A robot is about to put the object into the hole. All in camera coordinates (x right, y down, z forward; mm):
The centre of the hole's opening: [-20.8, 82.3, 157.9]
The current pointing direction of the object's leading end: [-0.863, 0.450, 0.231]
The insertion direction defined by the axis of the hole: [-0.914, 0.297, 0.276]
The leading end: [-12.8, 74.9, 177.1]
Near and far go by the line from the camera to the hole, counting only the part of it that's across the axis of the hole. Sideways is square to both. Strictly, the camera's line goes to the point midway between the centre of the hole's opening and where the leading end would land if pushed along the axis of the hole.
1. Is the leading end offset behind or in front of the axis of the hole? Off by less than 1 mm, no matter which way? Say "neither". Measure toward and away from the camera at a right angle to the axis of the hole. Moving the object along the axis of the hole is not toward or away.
behind

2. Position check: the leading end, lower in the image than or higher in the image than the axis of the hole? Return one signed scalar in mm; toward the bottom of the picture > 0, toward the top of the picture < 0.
-13.1

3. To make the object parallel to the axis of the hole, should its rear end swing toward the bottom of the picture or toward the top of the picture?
down
